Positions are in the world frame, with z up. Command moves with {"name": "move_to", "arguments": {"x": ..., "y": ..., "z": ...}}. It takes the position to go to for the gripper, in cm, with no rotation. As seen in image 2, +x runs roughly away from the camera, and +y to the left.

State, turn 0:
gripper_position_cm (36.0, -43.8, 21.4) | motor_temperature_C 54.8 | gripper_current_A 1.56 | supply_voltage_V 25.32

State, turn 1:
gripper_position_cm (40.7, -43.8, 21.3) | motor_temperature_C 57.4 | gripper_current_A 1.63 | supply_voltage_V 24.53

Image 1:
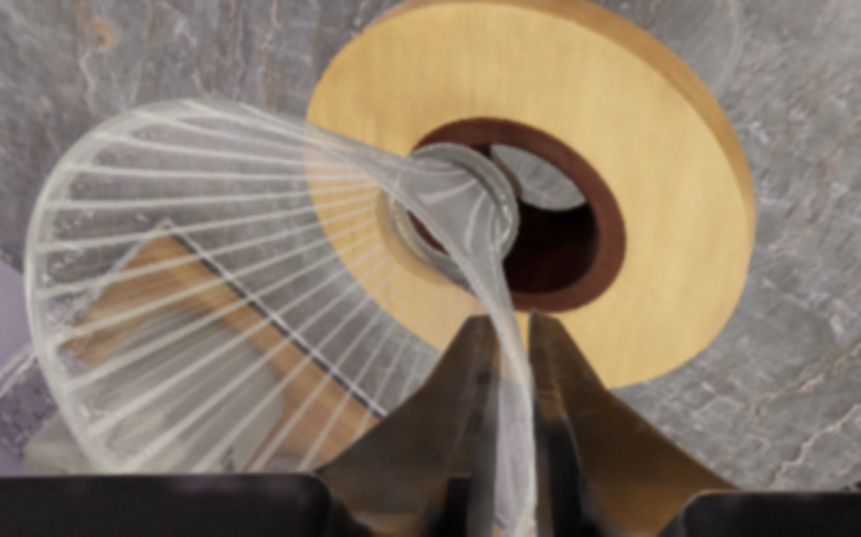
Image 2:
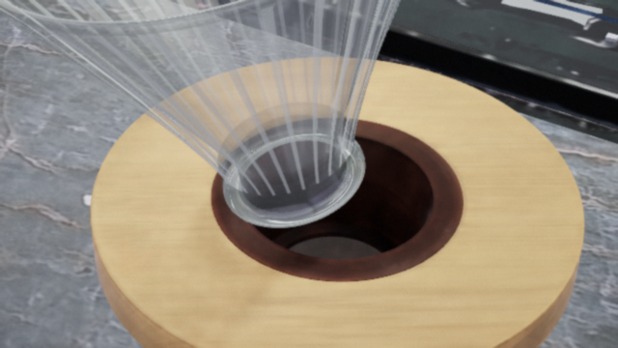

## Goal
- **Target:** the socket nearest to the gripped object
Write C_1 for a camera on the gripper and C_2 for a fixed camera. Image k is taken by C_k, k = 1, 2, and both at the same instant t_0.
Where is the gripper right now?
(40.7, -43.8, 21.3)

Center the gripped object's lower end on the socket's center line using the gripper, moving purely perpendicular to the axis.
{"name": "move_to", "arguments": {"x": 41.7, "y": -44.9, "z": 21.3}}
